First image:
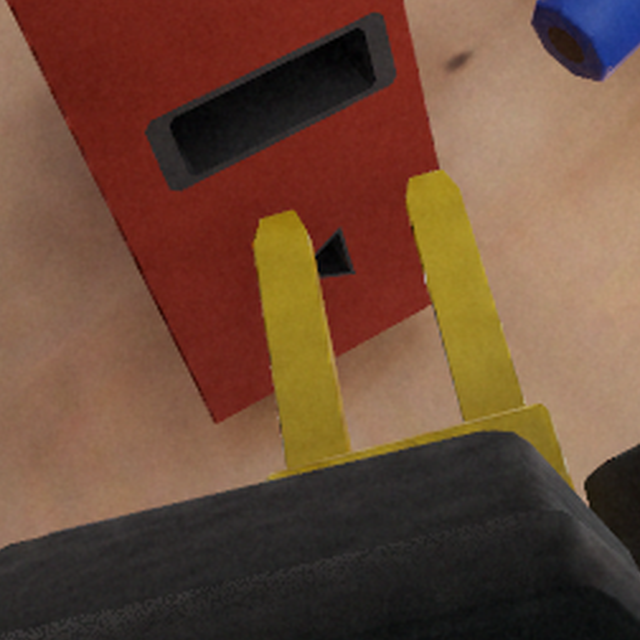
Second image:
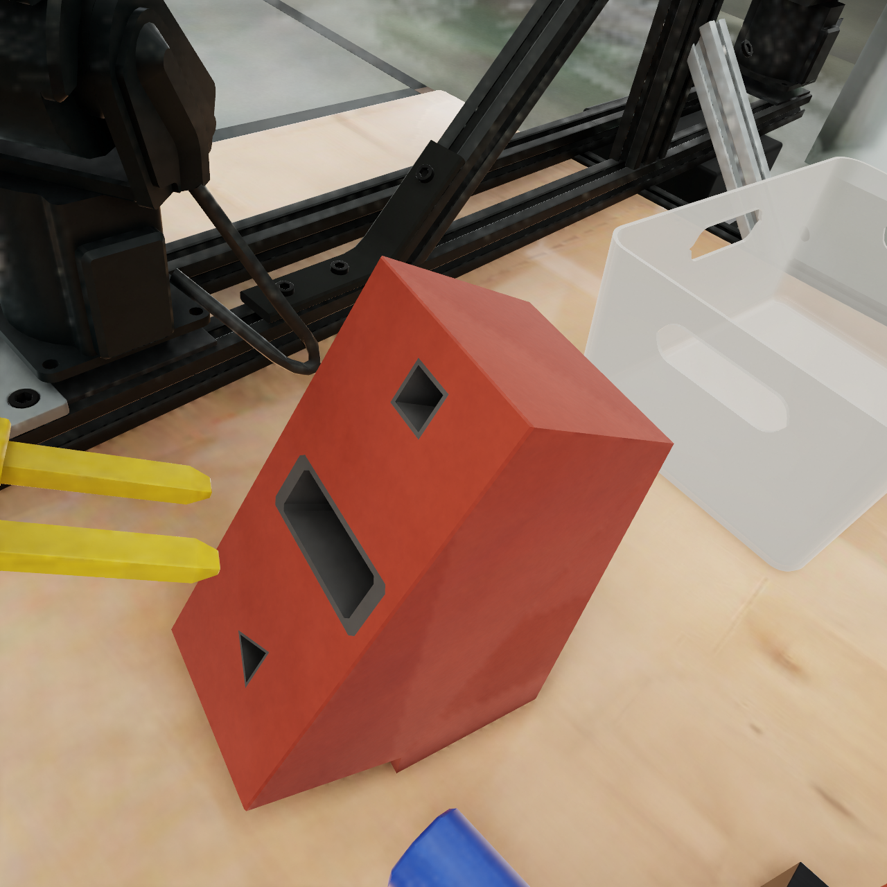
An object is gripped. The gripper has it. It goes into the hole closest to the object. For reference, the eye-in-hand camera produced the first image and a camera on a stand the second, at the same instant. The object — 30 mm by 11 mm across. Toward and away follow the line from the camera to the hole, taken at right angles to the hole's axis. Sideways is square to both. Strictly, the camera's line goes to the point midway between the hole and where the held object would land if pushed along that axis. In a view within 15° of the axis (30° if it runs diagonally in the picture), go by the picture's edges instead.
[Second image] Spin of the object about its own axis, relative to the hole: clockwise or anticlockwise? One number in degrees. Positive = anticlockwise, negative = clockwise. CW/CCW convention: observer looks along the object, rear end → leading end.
3

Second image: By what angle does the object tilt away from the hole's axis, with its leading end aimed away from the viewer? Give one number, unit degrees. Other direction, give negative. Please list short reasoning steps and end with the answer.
If it were straight, the object would be seen about 60° from end-on
It's seen about 78° from end-on
Its rear end leans 78 - 60 = 18° away from the viewer, so its leading end points toward the viewer
Final answer: -18

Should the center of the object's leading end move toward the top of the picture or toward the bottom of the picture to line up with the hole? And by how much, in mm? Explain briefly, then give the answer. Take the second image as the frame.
Leading end at [214, 523], hole at [325, 541]
Gap along the axis ≈ 27.3 mm
Pushed straight in, it lands at [338, 519]
Its miss has a component of 21.0 px toward the top of the picture
Scale that way ≈ 5.0 px/mm
Offset = 21.0 / 5.0 = 4.2 mm
Final answer: Down, 4.2 mm

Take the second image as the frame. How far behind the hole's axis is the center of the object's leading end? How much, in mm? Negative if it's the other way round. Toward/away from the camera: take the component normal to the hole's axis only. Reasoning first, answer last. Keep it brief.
The second image: leading end at [214, 523], hole at [325, 541]
The first image: leading end at [351, 196], hole at [276, 102]
Let g be the gap along the axis, d the offset away from the second image's camera, and s the offset downward in the second image
s ≈ -4.2 mm
In the second image it looks 18.9 mm out along the axis: 0.79 g + 0.61 d + 0.01 s = 18.9
In the first image it looks 1.0 mm across the axis (right is positive): -0.81 d + 0.58 s = 1.0
Solving: g = 27.3 mm, d = -4.2 mm
Final answer: -4.2

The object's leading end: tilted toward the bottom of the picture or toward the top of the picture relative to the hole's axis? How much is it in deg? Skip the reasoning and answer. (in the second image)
Down, 8°

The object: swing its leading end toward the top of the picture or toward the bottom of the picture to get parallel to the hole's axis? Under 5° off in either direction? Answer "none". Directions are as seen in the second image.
Up
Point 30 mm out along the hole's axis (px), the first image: [372, 238]
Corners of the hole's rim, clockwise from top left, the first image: [166, 120], [362, 24], [377, 84], [190, 179]
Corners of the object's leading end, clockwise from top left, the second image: [211, 473], [221, 568], [217, 579], [207, 483]
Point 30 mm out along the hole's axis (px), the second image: [187, 548]
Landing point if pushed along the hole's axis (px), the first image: [265, 74]

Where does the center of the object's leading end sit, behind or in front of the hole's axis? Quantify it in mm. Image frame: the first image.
In front, 5.8 mm

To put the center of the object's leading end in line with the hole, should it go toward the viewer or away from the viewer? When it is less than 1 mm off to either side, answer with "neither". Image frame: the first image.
Away
